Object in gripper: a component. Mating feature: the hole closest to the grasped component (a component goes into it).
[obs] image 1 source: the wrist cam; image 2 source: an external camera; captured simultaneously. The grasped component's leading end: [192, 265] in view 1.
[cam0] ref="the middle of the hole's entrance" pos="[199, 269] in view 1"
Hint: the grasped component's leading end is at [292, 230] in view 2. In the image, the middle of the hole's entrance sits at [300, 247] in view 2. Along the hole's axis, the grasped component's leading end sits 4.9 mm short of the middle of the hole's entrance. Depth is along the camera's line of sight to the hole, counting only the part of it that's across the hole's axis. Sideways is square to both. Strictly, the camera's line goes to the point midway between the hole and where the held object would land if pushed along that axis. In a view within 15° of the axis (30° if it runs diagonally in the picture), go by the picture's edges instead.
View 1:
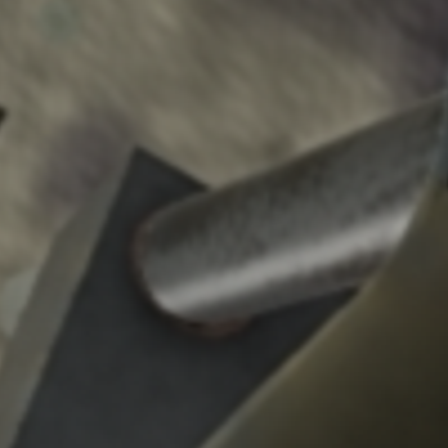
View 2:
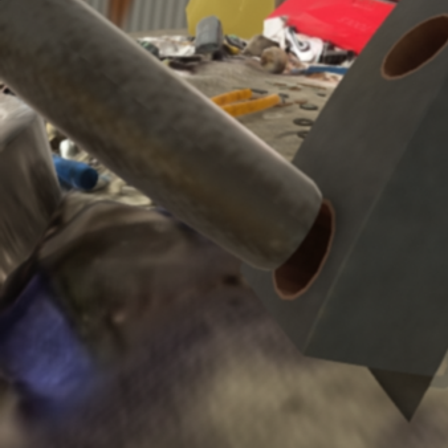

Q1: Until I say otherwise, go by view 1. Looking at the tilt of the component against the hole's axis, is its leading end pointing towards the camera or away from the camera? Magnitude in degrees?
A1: 5 degrees away

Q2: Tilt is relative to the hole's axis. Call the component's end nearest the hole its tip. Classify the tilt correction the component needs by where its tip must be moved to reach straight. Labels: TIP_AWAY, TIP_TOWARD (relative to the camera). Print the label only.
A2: TIP_TOWARD

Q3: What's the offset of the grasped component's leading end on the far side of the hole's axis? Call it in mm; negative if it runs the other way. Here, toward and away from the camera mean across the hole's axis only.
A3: -3.6

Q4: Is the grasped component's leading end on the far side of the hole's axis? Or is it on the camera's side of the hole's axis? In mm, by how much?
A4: 3.6 mm to the camera's side

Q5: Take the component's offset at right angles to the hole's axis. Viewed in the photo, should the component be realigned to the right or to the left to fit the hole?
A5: Right

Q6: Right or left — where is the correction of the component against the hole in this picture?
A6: Right

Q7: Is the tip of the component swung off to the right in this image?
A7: No.

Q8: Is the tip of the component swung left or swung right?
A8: It's swung left.

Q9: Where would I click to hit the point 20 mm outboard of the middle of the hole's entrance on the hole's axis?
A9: [246, 226]

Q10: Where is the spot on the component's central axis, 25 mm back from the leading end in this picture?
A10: [266, 240]

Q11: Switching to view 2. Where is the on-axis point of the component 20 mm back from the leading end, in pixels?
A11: [216, 176]

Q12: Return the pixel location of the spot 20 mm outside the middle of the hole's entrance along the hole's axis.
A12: [222, 213]

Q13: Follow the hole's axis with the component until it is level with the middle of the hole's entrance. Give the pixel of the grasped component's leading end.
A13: [310, 238]

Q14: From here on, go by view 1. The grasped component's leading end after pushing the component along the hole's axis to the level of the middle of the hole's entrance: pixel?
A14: [181, 275]
